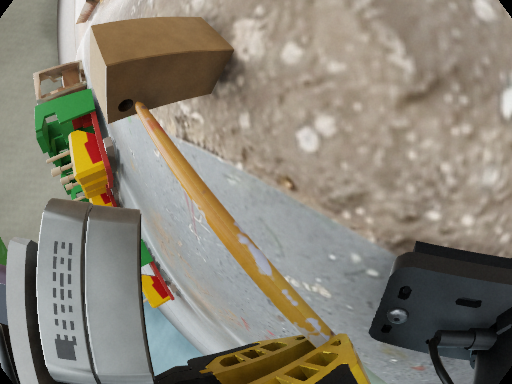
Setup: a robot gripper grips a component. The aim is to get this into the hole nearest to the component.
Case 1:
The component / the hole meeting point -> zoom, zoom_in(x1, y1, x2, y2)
zoom_in(90, 70, 190, 170)
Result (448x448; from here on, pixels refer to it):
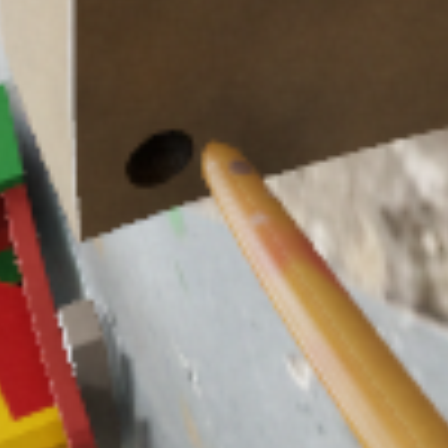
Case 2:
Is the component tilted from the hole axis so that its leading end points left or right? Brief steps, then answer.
Leading end at (211, 148)
30 mm back along its center line: (345, 350)
If it were straight, that would be at (331, 359)
The difference has a component of 16.1 px right
At about 10.46 px/mm, that's 16.1 / 10.46 = 1.5 mm
Its back end leans asin(1.5 / 30) = 3° that way, so its leading end points left
Answer: Left
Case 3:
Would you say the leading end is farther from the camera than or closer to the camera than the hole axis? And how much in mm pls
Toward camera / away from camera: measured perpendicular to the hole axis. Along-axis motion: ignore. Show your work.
Leading end at (211, 148), hole at (160, 159)
Gap along the axis ≈ 5.7 mm
Pushed straight in, it lands at (194, 114)
Its miss has a component of 20.6 px closer to the camera
Scale that way ≈ 5.55 px/mm
Offset = 20.6 / 5.55 = 3.7 mm
Answer: 3.7 mm closer
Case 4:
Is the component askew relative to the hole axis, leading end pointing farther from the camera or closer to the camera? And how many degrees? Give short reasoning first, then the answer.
Leading end at (211, 148)
30 mm back along its center line: (345, 350)
If it were straight, that would be at (331, 359)
The difference has a component of 0.0 px farther from the camera
At about 4.37 px/mm, that's 0.0 / 4.37 = 0.0 mm
Its back end leans asin(0.0 / 30) = 0° that way
Answer: 0 degrees
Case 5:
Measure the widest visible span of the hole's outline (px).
76
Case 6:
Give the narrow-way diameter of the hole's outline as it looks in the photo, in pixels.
46
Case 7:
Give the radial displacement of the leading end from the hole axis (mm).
6.7
